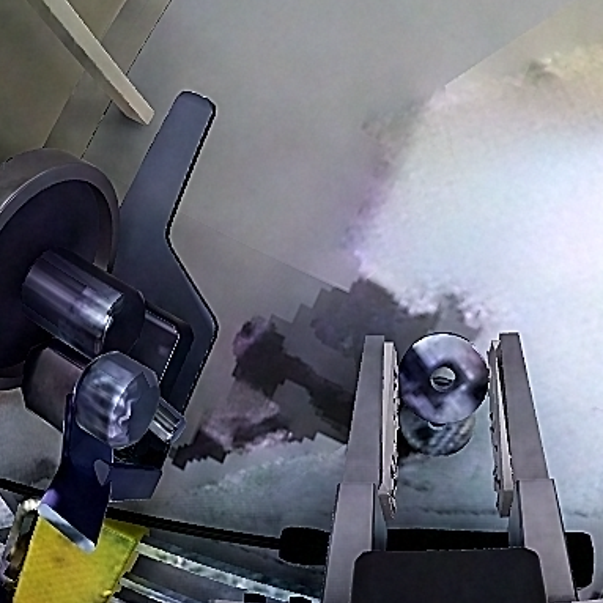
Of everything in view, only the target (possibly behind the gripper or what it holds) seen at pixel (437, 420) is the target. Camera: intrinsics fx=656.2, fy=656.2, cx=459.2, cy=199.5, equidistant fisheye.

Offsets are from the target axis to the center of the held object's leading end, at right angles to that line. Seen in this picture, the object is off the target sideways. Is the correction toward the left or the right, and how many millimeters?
Toward the left, 1.6 mm

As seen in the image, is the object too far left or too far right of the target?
Too far right

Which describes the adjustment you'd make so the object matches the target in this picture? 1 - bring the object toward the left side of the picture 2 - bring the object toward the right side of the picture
1

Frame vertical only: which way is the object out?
Toward the top

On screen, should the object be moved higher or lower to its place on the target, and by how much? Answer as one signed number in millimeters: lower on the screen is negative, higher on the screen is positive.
-14.0 mm

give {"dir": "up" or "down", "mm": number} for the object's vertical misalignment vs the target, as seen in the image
{"dir": "up", "mm": 14.0}

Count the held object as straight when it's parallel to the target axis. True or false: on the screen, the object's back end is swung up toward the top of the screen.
False

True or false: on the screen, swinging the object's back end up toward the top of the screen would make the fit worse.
False
